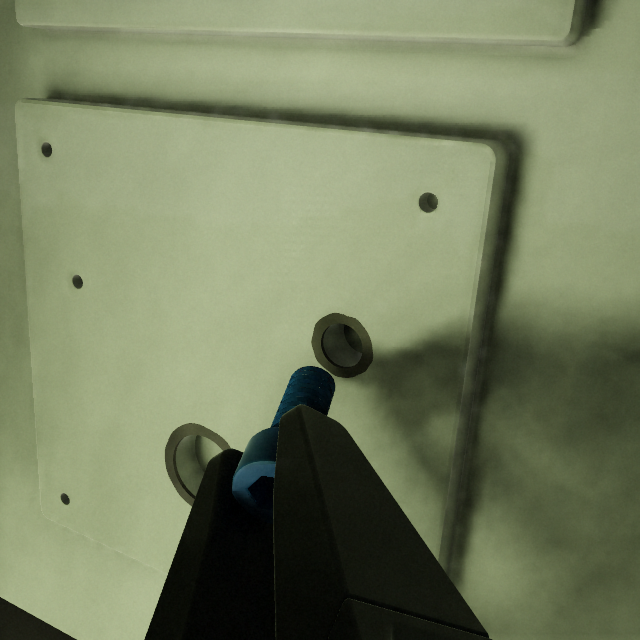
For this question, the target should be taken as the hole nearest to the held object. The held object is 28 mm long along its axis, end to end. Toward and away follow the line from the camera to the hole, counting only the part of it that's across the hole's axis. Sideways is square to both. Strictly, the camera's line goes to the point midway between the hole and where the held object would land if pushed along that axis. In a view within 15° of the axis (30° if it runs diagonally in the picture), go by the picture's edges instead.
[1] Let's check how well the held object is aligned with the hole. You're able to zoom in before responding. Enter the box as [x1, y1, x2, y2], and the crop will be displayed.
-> [230, 290, 380, 440]
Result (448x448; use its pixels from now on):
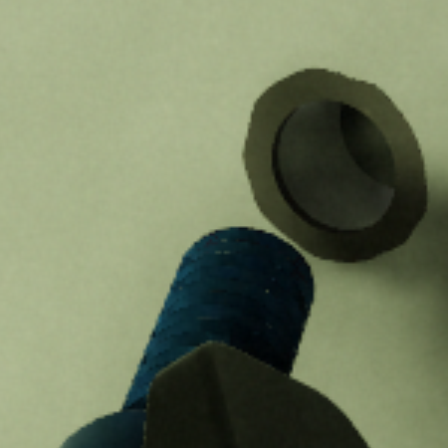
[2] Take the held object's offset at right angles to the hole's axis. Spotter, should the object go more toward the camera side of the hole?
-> Yes
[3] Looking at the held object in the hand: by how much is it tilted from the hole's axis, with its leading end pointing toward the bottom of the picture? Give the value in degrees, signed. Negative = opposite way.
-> -22
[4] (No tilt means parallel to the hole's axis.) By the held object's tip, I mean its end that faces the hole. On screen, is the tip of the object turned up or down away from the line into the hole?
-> up
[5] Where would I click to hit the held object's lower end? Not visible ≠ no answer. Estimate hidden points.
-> (248, 279)
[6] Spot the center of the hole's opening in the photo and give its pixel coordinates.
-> (332, 167)
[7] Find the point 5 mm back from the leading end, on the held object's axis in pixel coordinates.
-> (230, 328)
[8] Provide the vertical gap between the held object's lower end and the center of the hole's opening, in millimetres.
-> 9 mm
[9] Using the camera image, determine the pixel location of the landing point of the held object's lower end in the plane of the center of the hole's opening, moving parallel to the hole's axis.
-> (315, 234)
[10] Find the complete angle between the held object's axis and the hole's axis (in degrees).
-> 22 degrees
